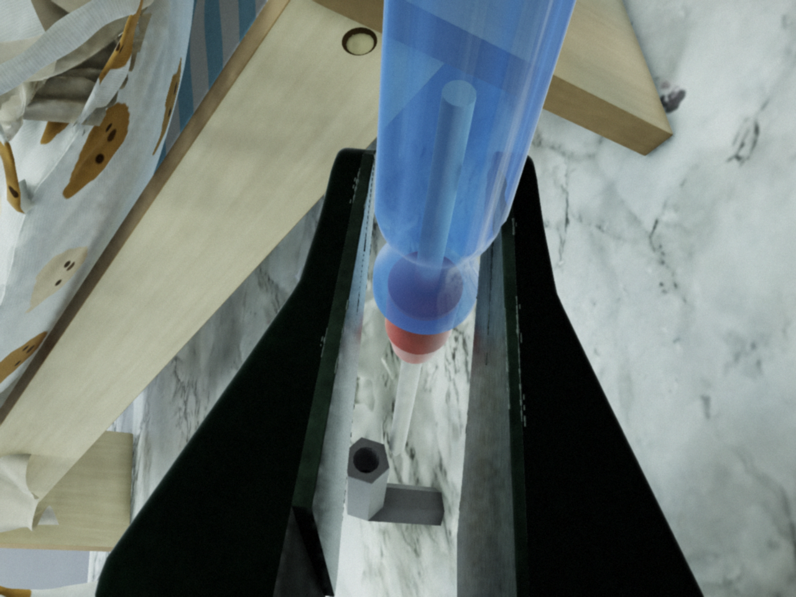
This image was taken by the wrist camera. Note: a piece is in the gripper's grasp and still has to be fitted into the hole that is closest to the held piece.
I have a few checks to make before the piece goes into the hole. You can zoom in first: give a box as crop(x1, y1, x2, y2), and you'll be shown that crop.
crop(350, 390, 480, 520)
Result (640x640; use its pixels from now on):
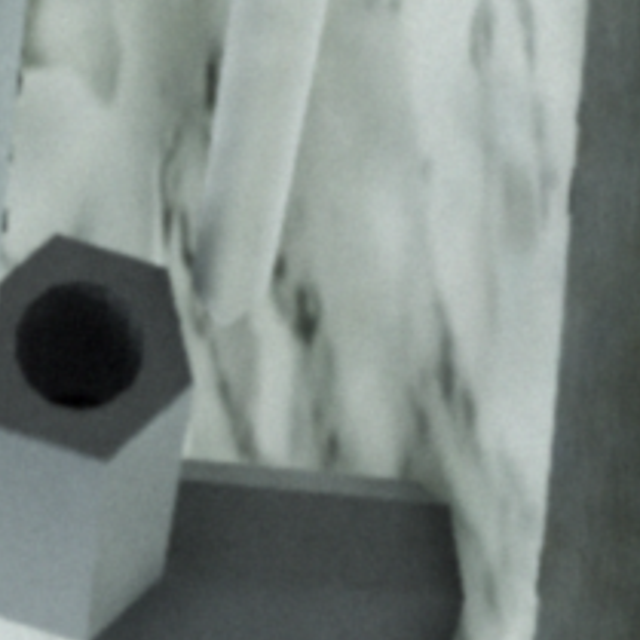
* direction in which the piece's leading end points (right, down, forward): [-0.05, 0.46, 0.89]
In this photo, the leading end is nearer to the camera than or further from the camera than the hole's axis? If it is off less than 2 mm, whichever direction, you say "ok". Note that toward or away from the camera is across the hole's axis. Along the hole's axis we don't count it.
further
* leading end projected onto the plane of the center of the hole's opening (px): [221, 325]
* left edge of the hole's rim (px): [14, 336]
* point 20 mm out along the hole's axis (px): [87, 244]
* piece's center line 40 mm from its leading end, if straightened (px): [264, 93]
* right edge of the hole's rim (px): [145, 353]
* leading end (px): [223, 314]
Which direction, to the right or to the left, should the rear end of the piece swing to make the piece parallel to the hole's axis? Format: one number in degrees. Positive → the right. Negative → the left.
0
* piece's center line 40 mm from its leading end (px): [262, 95]
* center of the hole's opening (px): [79, 344]
